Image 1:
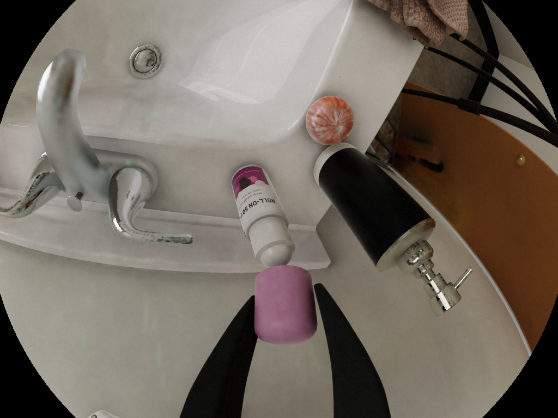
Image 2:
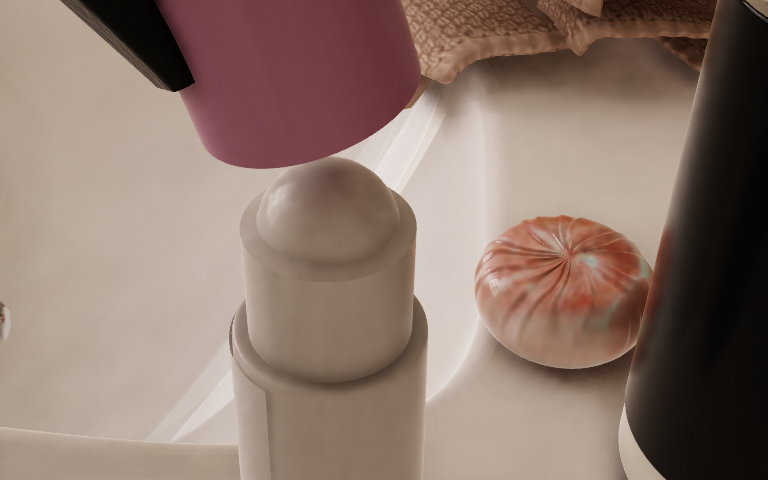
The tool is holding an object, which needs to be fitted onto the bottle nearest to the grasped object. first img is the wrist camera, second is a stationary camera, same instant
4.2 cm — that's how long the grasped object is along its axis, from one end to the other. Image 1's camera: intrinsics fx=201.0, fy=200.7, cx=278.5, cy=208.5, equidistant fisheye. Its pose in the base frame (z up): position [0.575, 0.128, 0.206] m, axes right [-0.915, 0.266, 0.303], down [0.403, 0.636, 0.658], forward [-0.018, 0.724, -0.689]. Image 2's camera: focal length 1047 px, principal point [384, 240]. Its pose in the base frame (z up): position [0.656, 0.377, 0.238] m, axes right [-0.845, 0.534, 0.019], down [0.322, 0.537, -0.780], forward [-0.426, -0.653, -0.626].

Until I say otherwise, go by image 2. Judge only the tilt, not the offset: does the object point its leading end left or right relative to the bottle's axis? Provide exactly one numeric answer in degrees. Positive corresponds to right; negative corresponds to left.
16
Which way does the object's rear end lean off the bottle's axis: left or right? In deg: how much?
Left, 16°
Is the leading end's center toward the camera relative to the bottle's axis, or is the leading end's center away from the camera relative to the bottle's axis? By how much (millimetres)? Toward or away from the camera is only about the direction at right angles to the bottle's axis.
Away, 2.0 mm
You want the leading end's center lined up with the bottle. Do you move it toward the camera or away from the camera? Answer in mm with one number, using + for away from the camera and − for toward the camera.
-2.0
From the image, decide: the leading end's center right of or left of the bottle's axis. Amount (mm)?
Left, 2.7 mm
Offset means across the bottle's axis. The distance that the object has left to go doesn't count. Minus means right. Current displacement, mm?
2.7 mm
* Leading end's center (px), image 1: [283, 280]
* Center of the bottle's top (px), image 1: [280, 266]
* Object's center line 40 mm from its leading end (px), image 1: [286, 339]
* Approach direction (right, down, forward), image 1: [-0.30, -0.66, 0.69]
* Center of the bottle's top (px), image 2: [327, 170]
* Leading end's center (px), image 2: [309, 98]
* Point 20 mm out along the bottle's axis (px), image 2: [325, 62]
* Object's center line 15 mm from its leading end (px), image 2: [278, 15]
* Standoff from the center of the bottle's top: 12.5 mm
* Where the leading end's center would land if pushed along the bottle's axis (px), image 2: [311, 163]
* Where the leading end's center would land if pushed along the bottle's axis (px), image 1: [277, 265]
